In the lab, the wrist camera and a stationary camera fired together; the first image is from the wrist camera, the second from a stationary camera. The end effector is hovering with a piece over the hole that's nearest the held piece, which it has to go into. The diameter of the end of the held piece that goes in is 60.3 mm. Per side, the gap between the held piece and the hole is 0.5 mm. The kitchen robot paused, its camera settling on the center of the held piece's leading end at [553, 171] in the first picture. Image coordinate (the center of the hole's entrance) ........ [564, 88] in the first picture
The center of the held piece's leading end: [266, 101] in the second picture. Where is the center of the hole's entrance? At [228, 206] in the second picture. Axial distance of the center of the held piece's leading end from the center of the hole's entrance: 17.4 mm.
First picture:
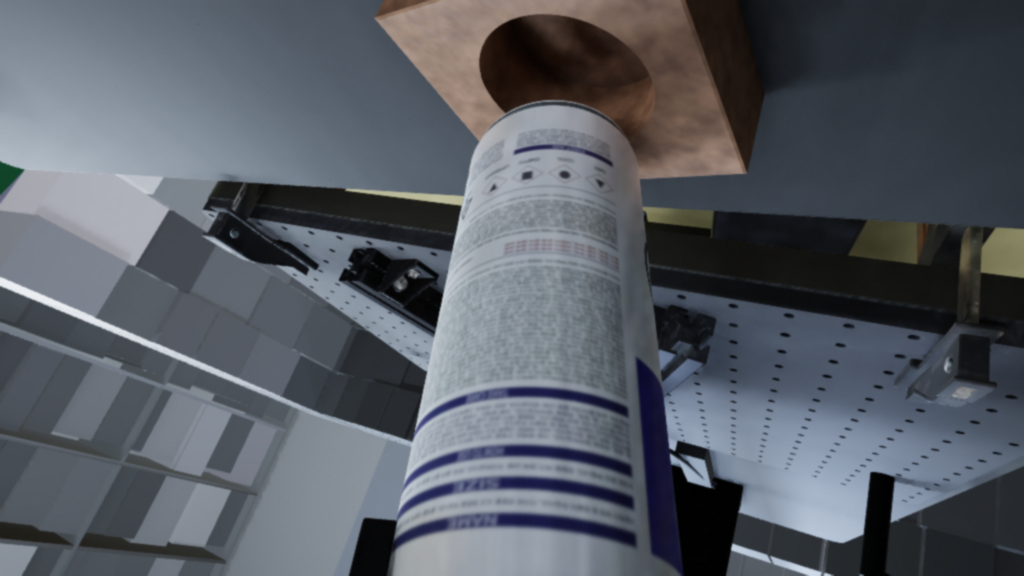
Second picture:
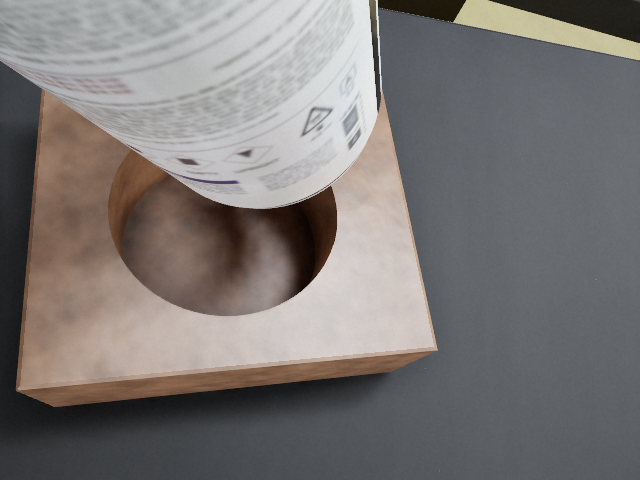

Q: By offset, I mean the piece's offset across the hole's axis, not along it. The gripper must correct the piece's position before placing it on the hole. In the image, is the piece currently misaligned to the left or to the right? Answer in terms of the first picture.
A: To the right
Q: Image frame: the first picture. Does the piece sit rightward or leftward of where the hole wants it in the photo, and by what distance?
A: Rightward, 6 mm
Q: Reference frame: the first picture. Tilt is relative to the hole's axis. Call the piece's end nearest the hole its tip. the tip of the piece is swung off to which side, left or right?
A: left
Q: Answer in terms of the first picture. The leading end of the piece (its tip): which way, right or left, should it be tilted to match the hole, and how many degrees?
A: Right, 10°
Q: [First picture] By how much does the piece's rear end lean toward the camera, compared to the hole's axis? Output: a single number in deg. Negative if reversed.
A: +24
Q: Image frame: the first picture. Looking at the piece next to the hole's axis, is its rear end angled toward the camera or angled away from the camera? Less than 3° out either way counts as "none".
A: Toward
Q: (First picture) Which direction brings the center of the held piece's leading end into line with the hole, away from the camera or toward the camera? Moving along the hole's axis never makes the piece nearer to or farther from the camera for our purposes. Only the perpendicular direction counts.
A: Toward
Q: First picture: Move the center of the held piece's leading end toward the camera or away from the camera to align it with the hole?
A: Toward
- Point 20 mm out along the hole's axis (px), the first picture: [546, 135]
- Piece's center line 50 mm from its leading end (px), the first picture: [548, 268]
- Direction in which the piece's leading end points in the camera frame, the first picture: [0.08, -0.74, 0.67]
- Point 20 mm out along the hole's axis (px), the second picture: [234, 168]
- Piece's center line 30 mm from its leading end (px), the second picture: [231, 39]
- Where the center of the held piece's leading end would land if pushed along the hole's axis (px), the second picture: [258, 138]
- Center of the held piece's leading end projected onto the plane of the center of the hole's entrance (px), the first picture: [567, 133]
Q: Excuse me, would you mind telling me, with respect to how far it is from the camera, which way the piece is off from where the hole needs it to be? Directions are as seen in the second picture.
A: Too far from the camera
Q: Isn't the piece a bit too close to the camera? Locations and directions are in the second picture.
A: No
